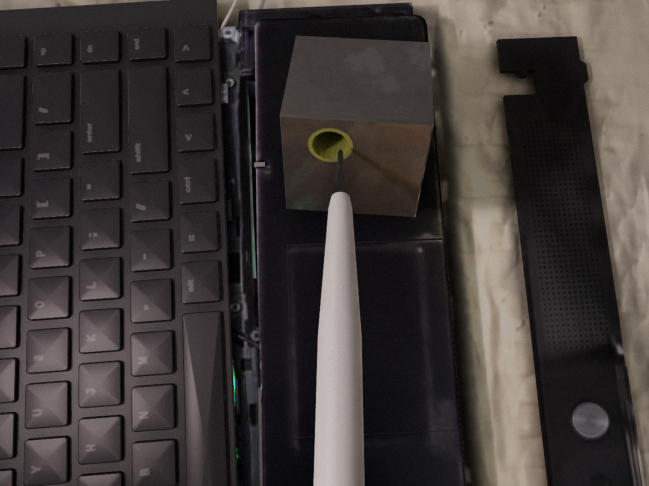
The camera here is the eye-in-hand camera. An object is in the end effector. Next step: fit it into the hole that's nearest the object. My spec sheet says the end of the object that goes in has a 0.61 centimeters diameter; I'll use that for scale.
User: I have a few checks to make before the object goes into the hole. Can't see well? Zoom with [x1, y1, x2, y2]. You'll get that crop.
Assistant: [280, 90, 410, 220]
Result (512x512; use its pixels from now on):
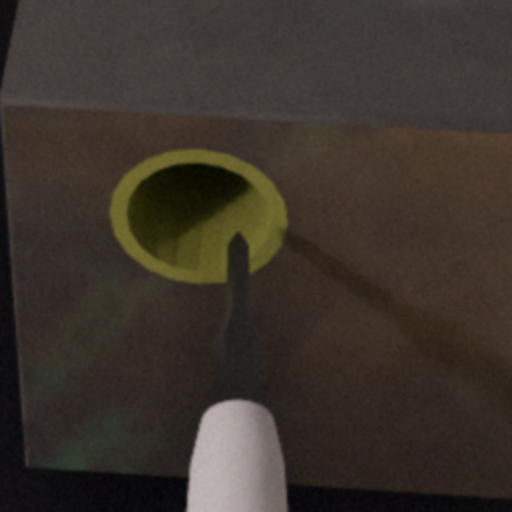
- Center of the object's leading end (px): (238, 230)
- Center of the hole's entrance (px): (198, 218)
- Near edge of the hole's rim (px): (203, 163)
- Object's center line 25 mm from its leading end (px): (237, 486)
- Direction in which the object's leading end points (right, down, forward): [0.02, -0.81, 0.58]
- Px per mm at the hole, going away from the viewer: 9.6
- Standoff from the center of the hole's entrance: 3 mm
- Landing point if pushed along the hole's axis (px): (240, 205)
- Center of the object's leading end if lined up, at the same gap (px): (195, 243)

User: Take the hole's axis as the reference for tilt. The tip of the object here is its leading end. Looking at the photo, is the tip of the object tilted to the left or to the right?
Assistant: To the left.

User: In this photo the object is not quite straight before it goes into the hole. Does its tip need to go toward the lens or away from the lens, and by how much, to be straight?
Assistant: Away from the lens, 2°

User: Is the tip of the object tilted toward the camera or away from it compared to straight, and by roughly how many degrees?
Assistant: Toward the camera, 2°

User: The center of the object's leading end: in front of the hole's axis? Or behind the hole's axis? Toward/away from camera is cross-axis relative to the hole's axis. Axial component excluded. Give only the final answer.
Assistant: In front
